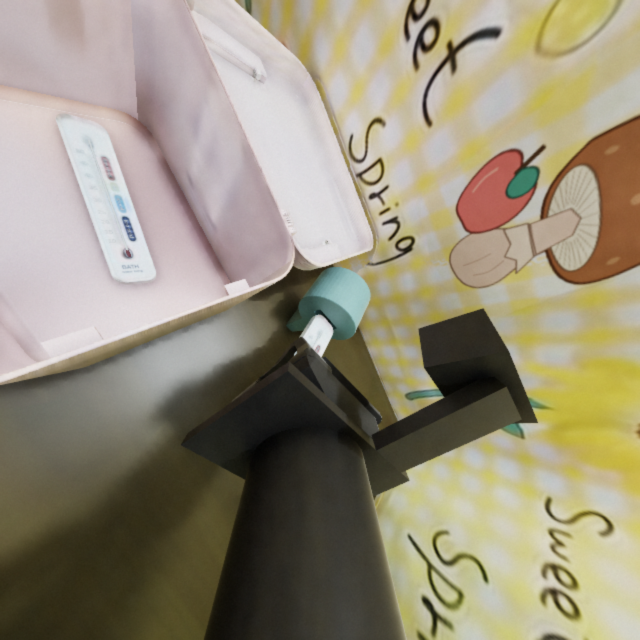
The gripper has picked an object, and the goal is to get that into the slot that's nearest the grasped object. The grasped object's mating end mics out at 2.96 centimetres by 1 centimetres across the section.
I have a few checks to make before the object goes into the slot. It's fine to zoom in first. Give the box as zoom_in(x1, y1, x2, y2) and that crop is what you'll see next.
zoom_in(270, 280, 370, 380)
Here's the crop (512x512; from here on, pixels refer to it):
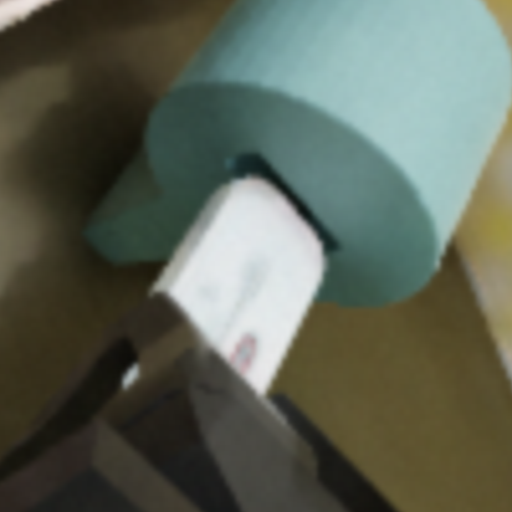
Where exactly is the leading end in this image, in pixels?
[280, 212]
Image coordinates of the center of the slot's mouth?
[284, 205]
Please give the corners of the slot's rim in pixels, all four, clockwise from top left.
[222, 160], [256, 150], [345, 249], [308, 255]
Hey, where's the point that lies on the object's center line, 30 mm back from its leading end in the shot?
[222, 315]
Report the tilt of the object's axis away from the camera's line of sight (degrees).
53 degrees
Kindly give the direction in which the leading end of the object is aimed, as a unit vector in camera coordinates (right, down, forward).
[0.40, -0.69, 0.60]
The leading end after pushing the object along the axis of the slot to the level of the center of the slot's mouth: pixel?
[281, 209]
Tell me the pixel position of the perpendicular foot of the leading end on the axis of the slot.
[282, 207]
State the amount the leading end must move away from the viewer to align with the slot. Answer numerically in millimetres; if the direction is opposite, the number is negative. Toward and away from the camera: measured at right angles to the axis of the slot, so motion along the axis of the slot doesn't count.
-2
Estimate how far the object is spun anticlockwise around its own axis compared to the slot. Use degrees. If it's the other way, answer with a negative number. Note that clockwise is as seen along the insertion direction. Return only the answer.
2
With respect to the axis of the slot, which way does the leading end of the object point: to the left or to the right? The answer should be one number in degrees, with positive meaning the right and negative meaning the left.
-1
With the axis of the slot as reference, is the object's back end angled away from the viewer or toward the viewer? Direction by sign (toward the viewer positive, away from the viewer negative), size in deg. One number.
5
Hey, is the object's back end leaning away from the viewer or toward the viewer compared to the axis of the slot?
Toward
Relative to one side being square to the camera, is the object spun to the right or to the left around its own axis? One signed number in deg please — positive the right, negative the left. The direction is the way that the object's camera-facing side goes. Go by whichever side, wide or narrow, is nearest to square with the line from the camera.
28
